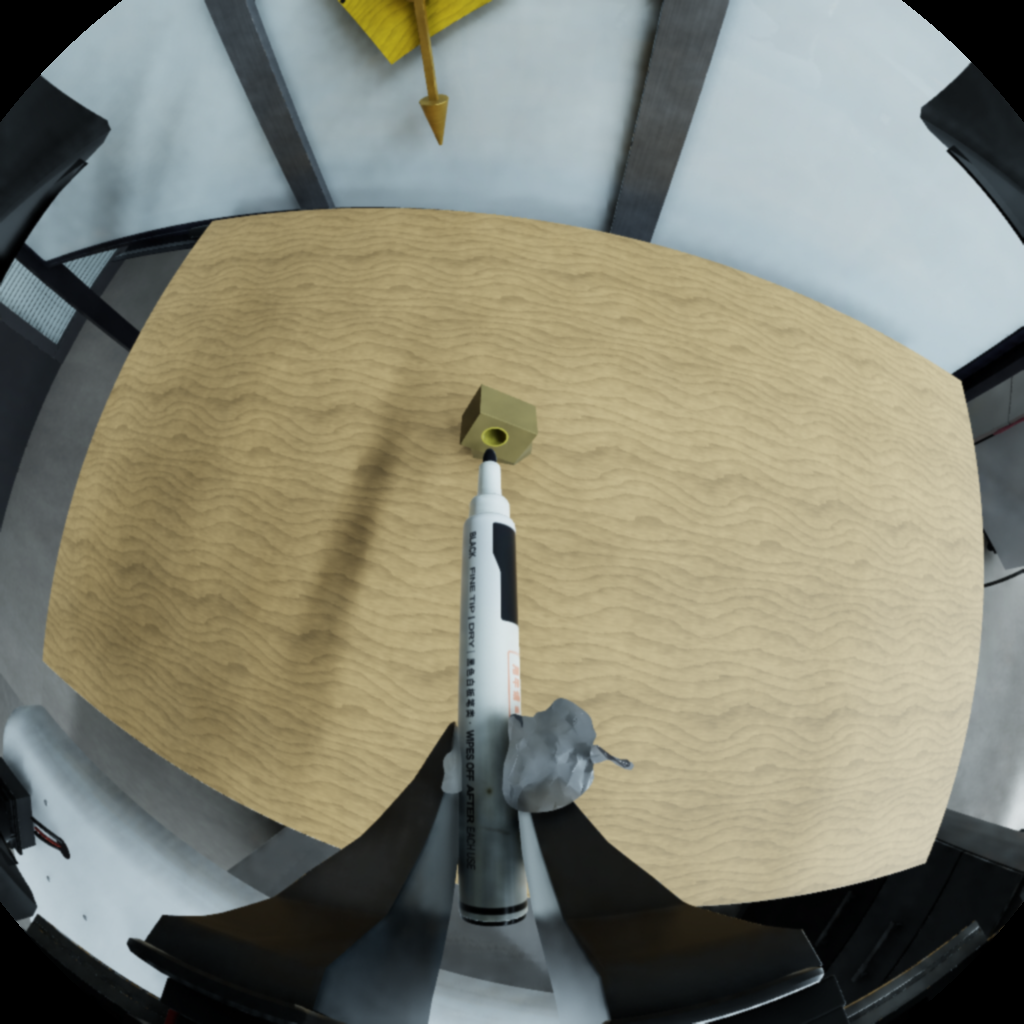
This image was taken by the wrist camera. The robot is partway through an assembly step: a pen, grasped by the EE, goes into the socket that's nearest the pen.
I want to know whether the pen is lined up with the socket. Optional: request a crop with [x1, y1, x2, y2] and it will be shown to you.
[440, 420, 560, 540]
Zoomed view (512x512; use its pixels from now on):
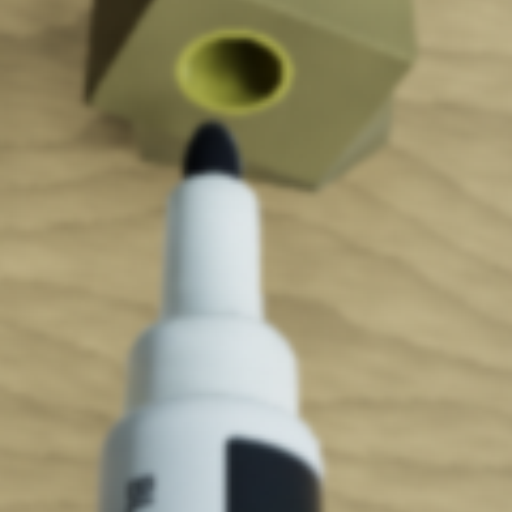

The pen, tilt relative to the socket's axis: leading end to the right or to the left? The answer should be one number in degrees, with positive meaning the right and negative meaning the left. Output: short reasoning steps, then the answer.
Leading end at (212, 125)
20 mm back along its center line: (210, 351)
If it were straight, that would be at (208, 338)
The difference has a component of 2.3 px to the right
At about 14.81 px/mm, that's 2.3 / 14.81 = 0.2 mm
Its tail end leans asin(0.2 / 20) = 1° that way, so its leading end points to the left
=> -1

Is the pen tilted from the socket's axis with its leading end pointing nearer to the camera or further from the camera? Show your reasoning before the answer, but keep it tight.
If it were straight, the pen would be seen about 46° from end-on
It's seen about 50° from end-on
Its tail end leans 50 - 46 = 4° further from the camera, so its leading end points nearer to the camera
=> Nearer

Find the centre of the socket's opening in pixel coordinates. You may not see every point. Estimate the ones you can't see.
(234, 72)

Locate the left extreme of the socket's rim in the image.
(185, 72)

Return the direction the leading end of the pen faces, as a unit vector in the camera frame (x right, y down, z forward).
[-0.02, -0.85, 0.53]

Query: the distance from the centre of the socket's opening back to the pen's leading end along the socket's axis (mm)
5.9 mm

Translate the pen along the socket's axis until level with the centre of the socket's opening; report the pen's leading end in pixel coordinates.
(213, 70)

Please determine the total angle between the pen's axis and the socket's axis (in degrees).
5 degrees
